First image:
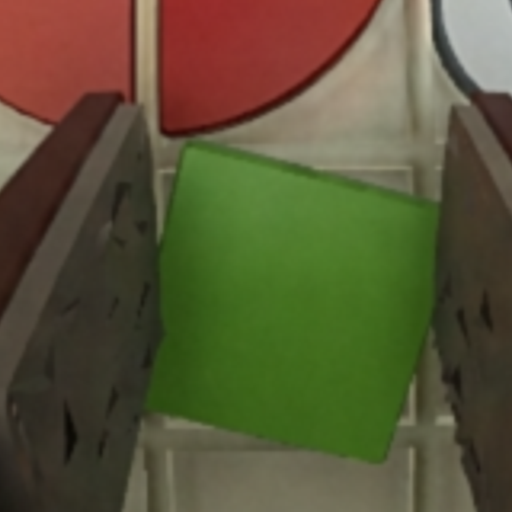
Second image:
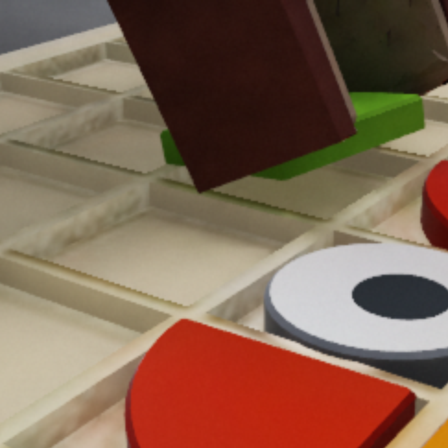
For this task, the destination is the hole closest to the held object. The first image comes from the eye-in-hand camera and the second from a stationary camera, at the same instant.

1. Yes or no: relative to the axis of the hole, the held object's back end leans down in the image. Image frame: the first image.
Yes
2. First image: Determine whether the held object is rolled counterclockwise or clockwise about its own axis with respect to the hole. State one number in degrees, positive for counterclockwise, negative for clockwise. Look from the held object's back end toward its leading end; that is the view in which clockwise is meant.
-16
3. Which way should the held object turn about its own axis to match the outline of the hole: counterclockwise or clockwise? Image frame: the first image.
Counterclockwise
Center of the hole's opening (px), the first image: x=286, y=299
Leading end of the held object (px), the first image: x=289, y=300
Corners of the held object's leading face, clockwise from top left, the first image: x=189, y=136, x=456, y=206, x=379, y=447, x=133, y=388
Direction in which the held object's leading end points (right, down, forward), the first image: [-0.02, -0.25, 0.97]
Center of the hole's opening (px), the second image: x=293, y=168
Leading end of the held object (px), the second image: x=293, y=145
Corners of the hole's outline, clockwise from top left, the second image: x=158, y=177, x=265, y=127, x=421, y=160, x=327, y=220
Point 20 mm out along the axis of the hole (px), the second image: x=295, y=23
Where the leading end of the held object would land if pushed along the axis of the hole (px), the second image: x=292, y=169
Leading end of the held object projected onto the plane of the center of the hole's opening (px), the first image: x=289, y=297
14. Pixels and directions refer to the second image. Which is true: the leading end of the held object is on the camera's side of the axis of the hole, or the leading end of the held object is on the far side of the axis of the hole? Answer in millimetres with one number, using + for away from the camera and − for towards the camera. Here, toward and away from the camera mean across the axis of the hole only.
-0.4
